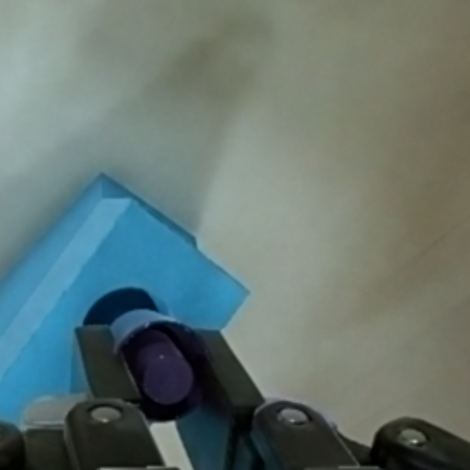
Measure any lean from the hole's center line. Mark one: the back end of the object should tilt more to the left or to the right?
right
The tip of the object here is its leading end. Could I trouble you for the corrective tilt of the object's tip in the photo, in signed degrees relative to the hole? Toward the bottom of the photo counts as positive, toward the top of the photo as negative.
+2.2°
